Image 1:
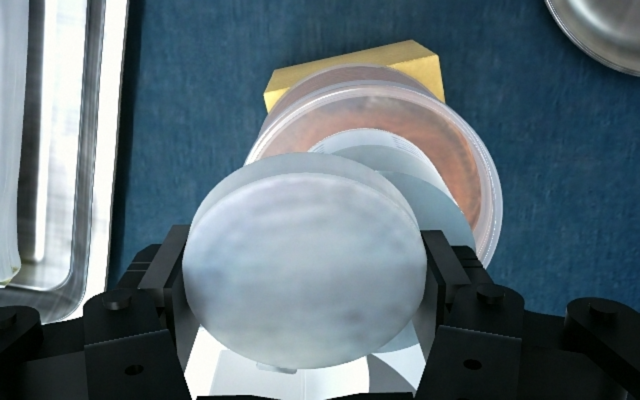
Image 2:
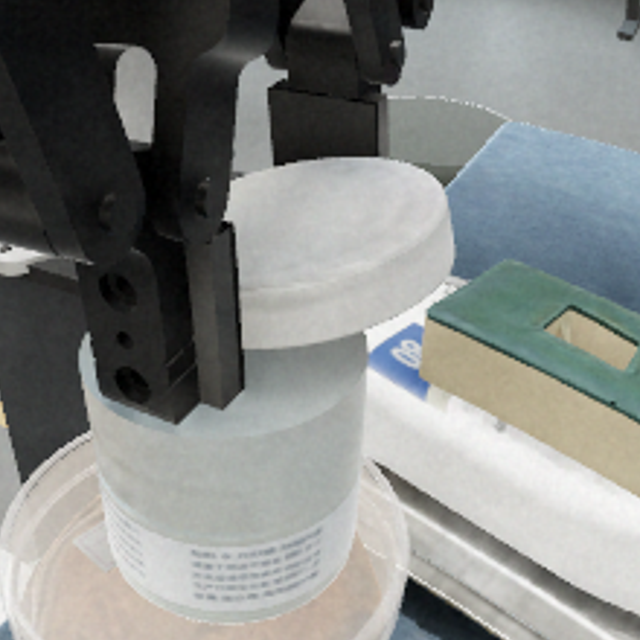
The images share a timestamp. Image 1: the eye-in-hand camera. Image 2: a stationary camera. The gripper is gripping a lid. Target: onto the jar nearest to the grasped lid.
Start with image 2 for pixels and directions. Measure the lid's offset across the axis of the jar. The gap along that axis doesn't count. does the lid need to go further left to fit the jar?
yes
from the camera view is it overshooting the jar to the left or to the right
to the right
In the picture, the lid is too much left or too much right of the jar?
Too much right
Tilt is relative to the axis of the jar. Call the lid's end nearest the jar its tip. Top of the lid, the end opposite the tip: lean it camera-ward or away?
Camera-ward
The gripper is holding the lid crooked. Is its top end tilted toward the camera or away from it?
away
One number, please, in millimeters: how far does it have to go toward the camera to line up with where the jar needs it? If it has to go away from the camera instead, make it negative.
+11.1 mm
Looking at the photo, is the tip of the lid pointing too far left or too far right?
It's pointing too far right.
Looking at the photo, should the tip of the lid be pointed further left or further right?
It should be pointed further left.
